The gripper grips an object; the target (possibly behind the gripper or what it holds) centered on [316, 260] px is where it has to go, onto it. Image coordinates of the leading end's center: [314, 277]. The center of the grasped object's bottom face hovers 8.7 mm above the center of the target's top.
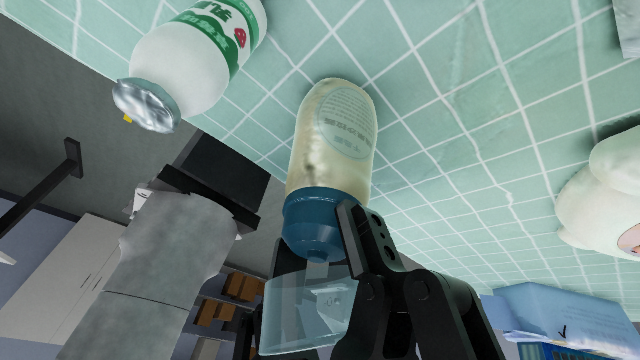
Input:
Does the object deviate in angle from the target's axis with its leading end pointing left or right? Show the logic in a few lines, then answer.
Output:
Leading end at [314, 277]
20 mm back along its center line: [320, 324]
If it were straight, that would be at [306, 324]
The difference has a component of 14.0 px right
At about 2.23 px/mm, that's 14.0 / 2.23 = 6.3 mm
Its tail end leans asin(6.3 / 20) = 18° that way, so its leading end points left
=> Left
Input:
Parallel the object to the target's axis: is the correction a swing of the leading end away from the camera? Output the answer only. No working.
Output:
Yes
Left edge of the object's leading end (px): [265, 285]
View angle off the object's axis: 81°
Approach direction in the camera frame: [0.16, -0.78, 0.60]
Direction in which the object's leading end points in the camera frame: [-0.16, -0.84, 0.52]
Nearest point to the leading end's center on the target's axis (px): [313, 277]
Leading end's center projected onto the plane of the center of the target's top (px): [316, 260]
